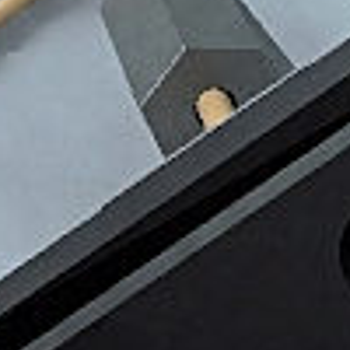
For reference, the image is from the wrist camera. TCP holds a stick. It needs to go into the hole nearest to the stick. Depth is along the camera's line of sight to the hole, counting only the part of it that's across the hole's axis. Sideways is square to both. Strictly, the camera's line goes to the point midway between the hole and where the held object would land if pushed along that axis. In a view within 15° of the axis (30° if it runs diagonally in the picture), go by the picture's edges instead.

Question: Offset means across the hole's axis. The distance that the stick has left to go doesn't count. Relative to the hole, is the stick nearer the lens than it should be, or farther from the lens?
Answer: Nearer
